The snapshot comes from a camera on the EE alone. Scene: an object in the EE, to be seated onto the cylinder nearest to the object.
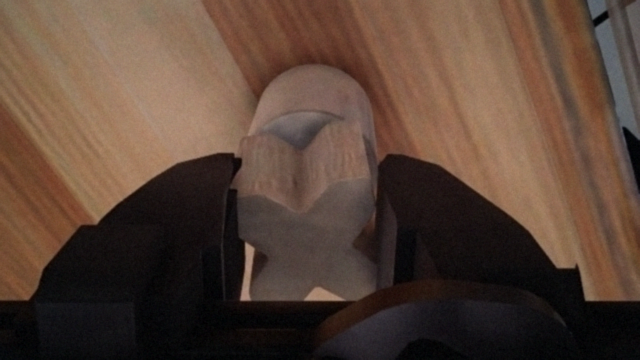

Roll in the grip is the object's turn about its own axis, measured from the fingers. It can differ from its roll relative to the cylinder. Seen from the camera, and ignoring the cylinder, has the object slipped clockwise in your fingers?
No

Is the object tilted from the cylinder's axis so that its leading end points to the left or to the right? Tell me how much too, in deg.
Left, 3.2°

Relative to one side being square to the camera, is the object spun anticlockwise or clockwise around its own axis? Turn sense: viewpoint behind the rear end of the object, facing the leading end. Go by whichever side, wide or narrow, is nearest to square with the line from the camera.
Anticlockwise
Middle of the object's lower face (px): (308, 183)
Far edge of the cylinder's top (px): (302, 232)
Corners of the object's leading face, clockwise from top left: (236, 136), (359, 116), (375, 226), (263, 243)
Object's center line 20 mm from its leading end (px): (309, 237)
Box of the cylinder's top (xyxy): [239, 109, 378, 232]
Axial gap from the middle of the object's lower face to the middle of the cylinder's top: 3 mm
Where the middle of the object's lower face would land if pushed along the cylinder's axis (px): (309, 175)
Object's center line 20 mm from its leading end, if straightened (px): (303, 238)
